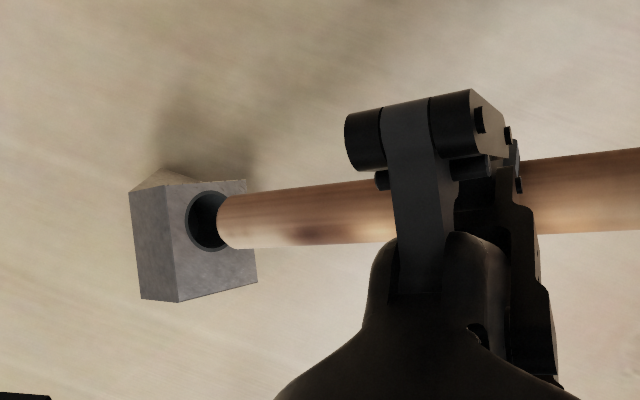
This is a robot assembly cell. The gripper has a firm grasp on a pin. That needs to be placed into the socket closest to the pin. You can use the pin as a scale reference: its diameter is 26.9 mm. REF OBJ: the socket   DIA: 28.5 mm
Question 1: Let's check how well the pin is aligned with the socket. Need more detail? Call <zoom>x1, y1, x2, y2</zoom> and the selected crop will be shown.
<zoom>160, 110, 430, 380</zoom>
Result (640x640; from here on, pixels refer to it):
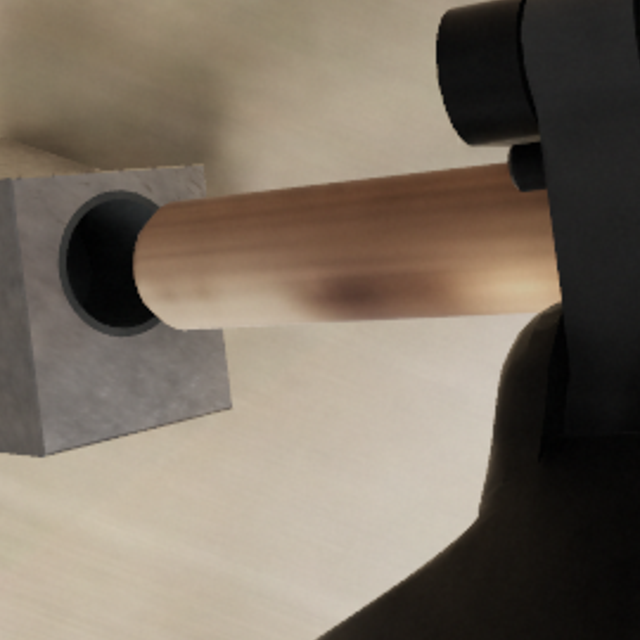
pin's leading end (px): (168, 266)
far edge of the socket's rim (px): (176, 258)
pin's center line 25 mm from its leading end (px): (264, 258)
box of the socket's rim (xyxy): [66, 199, 176, 328]
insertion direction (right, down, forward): [-0.71, 0.08, 0.70]
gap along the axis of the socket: 17 mm
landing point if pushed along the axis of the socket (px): (122, 270)

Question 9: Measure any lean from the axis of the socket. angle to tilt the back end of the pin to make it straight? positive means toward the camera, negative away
+14°

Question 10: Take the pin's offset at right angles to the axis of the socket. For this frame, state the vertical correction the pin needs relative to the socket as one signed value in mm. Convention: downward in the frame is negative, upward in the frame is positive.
+2 mm

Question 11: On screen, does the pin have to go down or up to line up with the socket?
Up
